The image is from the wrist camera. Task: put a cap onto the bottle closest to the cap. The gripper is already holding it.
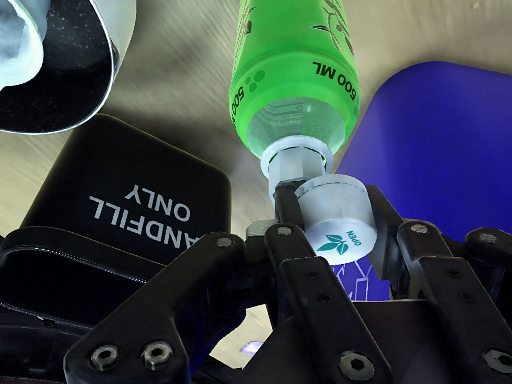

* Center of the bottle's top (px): x=298, y=196
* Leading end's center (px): x=328, y=199
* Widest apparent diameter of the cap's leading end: 77 px
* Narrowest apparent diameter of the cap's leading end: 48 px
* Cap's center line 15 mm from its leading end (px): x=334, y=231
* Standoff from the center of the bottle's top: 7 mm
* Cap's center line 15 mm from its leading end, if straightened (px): x=331, y=231
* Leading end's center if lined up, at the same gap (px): x=298, y=209
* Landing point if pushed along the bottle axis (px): x=327, y=186
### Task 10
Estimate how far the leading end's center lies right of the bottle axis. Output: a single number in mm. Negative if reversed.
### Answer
12
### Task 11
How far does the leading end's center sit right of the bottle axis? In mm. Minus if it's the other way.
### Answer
12
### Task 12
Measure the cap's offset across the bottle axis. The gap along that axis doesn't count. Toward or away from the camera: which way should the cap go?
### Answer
Away from the camera
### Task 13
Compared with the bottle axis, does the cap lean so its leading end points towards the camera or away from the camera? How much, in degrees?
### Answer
Away, 1°
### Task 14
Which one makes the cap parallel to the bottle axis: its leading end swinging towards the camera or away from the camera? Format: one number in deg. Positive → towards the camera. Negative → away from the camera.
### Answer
1
